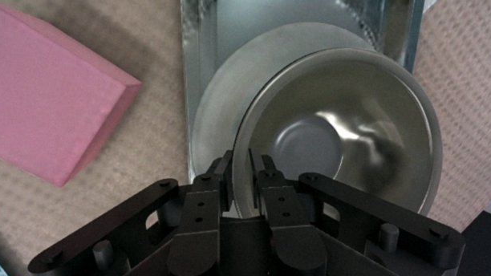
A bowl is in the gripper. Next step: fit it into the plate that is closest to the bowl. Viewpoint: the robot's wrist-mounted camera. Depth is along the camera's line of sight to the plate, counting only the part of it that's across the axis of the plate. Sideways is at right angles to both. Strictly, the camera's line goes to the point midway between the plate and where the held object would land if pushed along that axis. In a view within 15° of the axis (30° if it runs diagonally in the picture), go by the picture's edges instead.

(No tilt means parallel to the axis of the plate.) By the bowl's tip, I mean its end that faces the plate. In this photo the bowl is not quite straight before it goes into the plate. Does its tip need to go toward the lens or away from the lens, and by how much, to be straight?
Toward the lens, 4.8°
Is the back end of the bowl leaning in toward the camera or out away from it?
toward
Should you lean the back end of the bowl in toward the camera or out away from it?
away
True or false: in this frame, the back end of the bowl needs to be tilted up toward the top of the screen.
False
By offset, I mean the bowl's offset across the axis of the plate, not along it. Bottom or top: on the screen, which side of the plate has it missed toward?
bottom
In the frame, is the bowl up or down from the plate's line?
It's down from the line in the frame.
